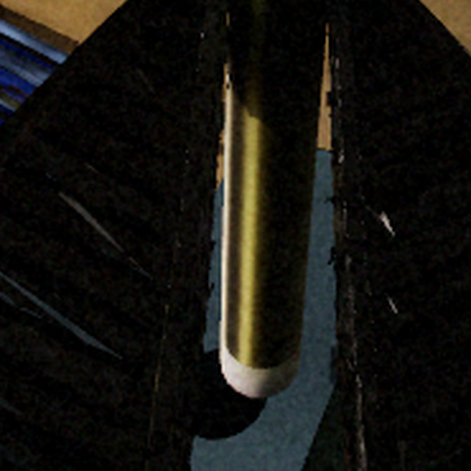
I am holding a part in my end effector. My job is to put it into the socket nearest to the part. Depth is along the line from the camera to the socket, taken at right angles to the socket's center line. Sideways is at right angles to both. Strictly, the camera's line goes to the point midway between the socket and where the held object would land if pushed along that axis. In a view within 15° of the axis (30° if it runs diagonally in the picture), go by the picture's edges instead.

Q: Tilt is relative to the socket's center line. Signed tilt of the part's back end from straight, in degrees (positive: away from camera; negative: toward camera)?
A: -8°
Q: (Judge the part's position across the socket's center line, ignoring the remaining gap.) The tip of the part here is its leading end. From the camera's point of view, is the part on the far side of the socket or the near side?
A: The near side
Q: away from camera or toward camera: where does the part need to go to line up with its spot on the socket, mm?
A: away from camera, 2.1 mm
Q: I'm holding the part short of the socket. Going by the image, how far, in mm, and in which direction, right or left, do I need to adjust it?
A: 5.0 mm, left
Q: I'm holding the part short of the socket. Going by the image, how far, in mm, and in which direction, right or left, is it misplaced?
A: 5.0 mm, right
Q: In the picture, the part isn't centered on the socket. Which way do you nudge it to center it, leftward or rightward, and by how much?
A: Leftward, 5.0 mm
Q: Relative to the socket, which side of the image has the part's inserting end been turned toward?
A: Left
